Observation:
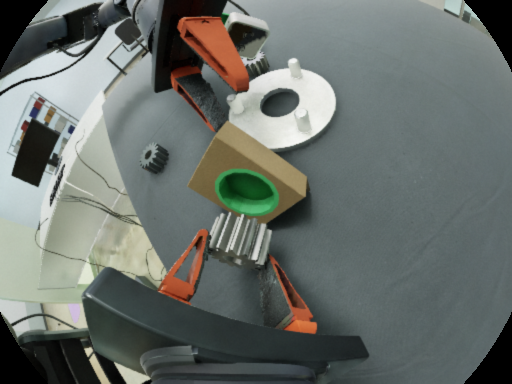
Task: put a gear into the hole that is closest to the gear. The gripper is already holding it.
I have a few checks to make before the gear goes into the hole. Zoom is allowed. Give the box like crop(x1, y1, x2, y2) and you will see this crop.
crop(190, 150, 320, 280)
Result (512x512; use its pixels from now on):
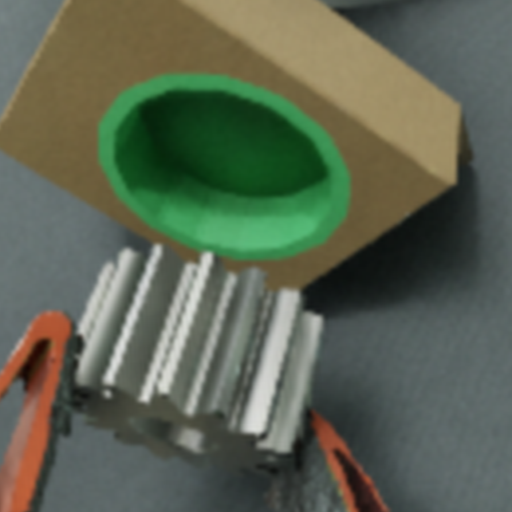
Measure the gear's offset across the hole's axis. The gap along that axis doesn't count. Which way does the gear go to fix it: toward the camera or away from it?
Toward the camera, 9 mm.
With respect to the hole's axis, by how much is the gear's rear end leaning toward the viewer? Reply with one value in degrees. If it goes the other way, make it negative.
-7.8
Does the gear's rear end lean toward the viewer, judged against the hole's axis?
No
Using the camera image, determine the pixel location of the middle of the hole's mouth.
(220, 177)
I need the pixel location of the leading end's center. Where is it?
(213, 307)
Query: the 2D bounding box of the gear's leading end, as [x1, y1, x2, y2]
[105, 243, 325, 359]
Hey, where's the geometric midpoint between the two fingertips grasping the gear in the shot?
(194, 373)
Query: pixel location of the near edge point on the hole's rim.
(245, 96)
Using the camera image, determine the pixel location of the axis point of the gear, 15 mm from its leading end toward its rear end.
(189, 381)
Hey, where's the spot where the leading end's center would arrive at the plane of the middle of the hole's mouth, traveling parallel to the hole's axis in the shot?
(243, 214)
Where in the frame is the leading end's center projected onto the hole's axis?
(185, 271)
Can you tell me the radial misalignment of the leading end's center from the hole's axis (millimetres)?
11
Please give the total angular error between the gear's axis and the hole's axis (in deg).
7.8
